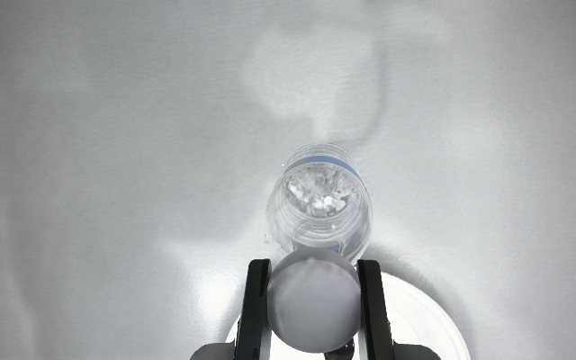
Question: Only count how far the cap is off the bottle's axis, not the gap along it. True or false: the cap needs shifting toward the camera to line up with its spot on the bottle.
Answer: False

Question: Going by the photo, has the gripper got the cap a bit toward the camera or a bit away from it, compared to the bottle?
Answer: A bit toward the camera, 6.8 mm.

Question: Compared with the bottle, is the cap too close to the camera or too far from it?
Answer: Too close
